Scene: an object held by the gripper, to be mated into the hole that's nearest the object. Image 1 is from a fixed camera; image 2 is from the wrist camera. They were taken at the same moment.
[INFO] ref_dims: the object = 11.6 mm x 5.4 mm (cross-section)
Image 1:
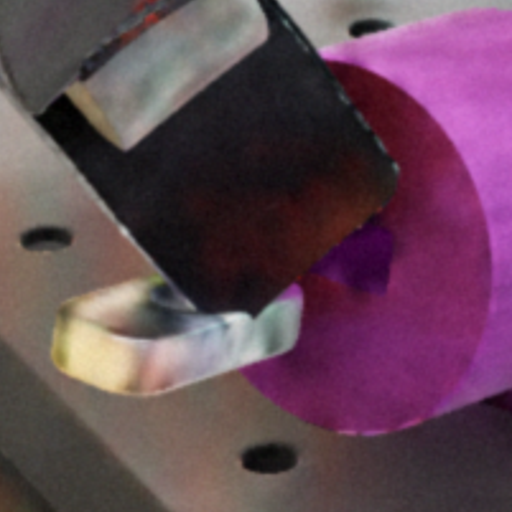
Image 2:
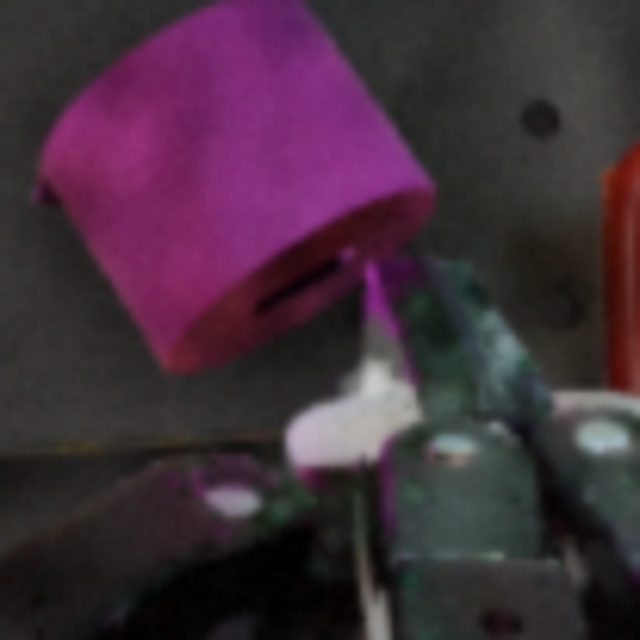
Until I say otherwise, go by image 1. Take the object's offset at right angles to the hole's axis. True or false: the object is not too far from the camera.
False
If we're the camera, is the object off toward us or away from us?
away from us
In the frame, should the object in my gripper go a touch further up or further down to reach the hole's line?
up
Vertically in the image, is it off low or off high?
Low
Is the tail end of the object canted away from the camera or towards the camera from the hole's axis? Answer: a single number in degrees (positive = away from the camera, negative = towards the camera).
0
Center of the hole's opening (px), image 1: [334, 246]
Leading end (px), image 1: [267, 297]
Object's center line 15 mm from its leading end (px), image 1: [163, 330]
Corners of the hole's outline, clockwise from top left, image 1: [283, 194], [394, 232], [386, 298], [275, 260]
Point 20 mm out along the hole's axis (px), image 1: [200, 289]
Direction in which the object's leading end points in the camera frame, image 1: [0.62, -0.18, 0.76]
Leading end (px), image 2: [356, 366]
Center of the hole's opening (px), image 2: [303, 283]
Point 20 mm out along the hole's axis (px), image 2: [401, 435]
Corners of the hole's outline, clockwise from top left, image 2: [255, 302], [354, 245], [347, 264], [252, 320]
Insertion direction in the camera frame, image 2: [-0.50, -0.81, 0.32]
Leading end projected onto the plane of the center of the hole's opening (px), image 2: [305, 288]
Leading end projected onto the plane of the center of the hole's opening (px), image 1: [336, 274]
